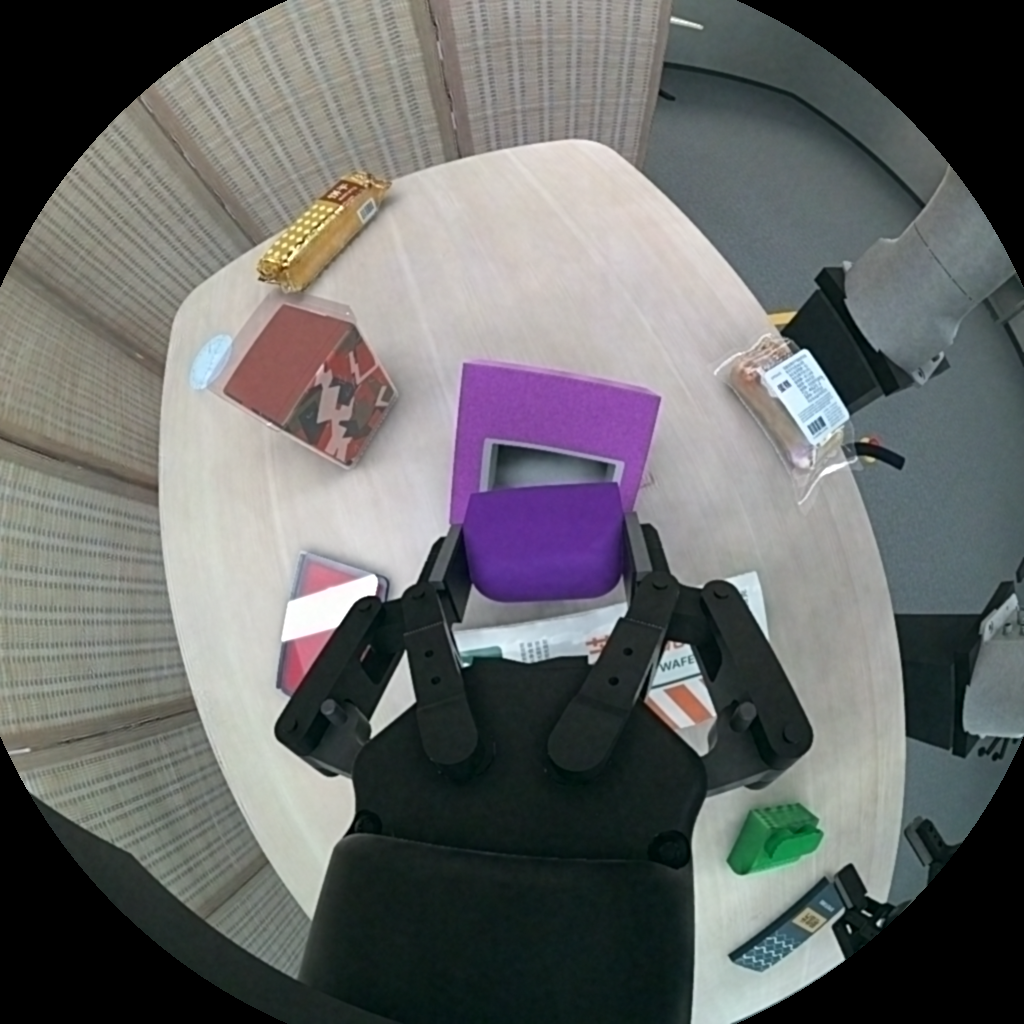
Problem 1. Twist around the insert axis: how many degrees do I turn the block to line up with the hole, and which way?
15°, clockwise
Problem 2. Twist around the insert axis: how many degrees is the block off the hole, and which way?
15°, counterclockwise
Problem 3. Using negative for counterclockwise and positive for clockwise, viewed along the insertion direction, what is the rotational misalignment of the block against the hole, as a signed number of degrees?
-15°
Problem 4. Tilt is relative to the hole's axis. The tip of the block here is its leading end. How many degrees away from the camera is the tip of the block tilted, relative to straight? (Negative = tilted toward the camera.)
-20°
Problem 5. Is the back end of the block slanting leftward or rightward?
It slants rightward.
